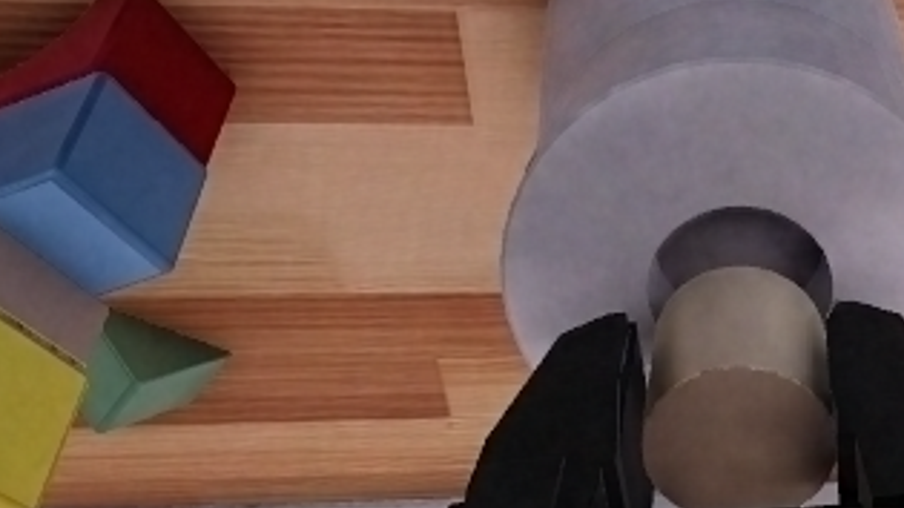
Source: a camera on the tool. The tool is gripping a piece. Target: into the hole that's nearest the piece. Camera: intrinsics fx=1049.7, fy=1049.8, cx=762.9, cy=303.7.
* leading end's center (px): (740, 339)
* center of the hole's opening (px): (740, 291)
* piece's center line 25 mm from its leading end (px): (739, 430)
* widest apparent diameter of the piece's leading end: 169 px
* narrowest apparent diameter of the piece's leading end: 144 px
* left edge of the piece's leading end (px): (655, 340)
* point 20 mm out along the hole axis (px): (740, 358)
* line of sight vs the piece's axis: 31°
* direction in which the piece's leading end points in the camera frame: [-0.02, -0.49, 0.87]
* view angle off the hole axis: 29°
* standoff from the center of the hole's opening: 2.0 mm
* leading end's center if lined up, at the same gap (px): (740, 297)
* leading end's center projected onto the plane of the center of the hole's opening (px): (740, 333)
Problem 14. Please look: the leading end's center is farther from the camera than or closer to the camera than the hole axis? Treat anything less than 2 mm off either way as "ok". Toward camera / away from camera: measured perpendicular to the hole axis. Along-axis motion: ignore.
farther
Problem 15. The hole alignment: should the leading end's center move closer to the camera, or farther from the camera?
closer
